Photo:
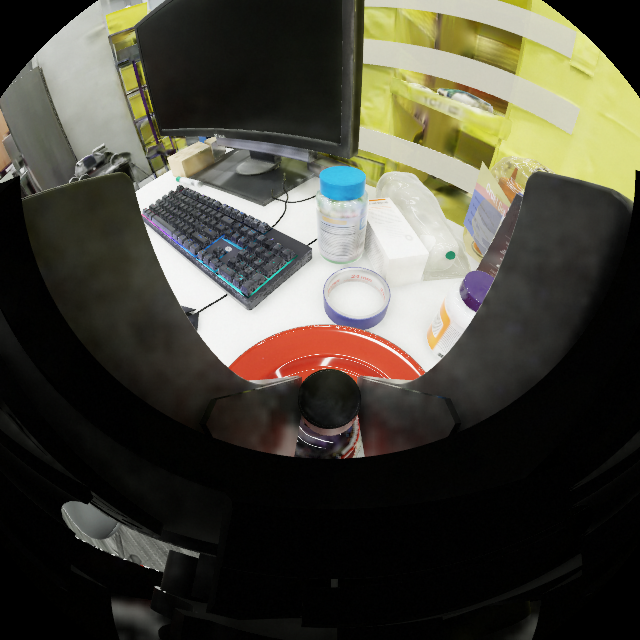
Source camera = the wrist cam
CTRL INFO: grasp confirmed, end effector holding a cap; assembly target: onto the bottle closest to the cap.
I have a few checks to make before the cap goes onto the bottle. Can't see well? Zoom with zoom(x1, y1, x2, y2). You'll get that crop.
zoom(270, 370, 380, 480)
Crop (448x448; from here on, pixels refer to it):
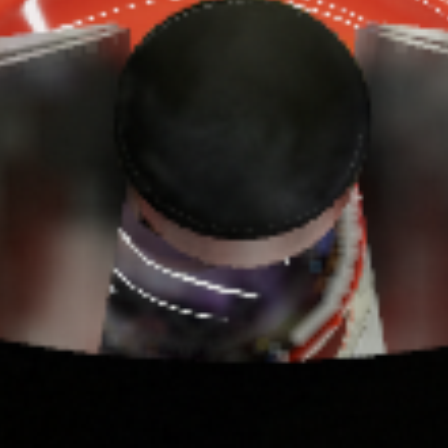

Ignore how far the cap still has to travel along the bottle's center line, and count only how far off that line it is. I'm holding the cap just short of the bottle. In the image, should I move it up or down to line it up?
up

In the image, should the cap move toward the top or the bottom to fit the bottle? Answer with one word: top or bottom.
top
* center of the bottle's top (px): [183, 183]
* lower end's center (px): [242, 156]
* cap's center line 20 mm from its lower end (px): [243, 110]
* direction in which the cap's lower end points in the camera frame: [0.03, 0.54, 0.84]

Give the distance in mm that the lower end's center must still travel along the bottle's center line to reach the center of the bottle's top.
Unclear from nearly end-on: probably 18 to 35 mm. A look from the side would help.
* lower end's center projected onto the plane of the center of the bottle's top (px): [242, 202]
